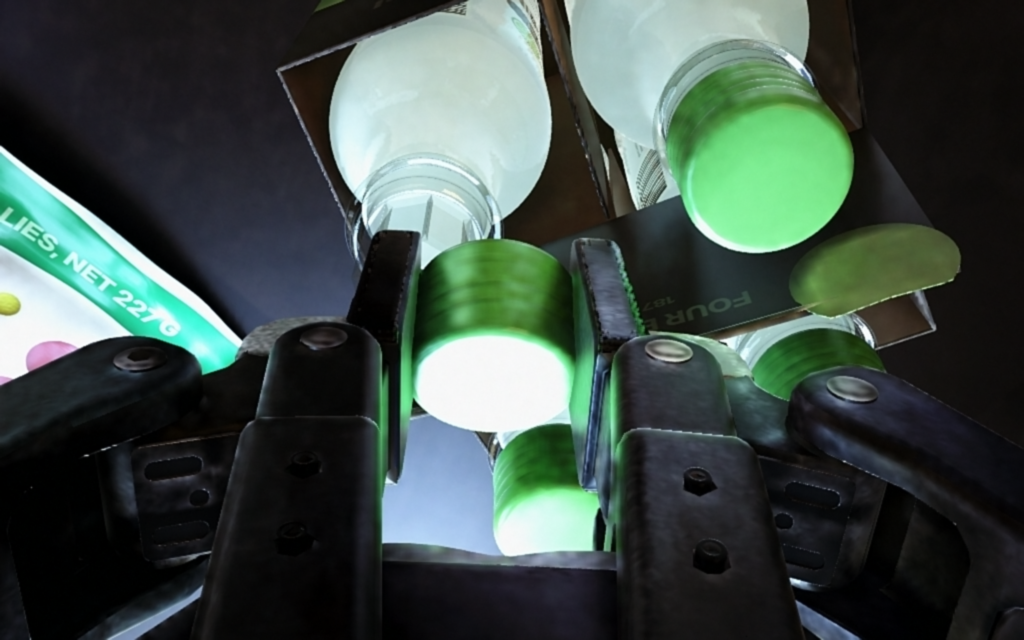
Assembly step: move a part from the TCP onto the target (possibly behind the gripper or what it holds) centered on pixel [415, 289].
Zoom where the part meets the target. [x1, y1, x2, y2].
[290, 50, 710, 470]
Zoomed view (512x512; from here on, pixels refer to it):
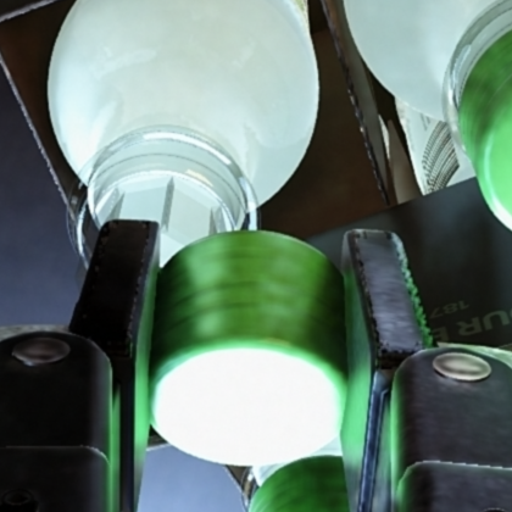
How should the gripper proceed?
Swing the part's tail end 16 degrees closer to the camera, pivoting on its leading end. Shift the part 1.26 cm left and 0.32 cm farther from the camera. Then push it straight on.
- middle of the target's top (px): (152, 292)
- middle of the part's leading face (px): (250, 298)
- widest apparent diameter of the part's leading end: 201 px
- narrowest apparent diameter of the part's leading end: 136 px
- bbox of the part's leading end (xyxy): [149, 225, 350, 362]
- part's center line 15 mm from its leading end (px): (248, 391)
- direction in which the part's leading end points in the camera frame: [0.01, -0.75, 0.66]
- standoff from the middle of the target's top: 0.48 cm
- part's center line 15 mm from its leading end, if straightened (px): (249, 365)
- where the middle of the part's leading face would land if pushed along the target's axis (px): (250, 279)
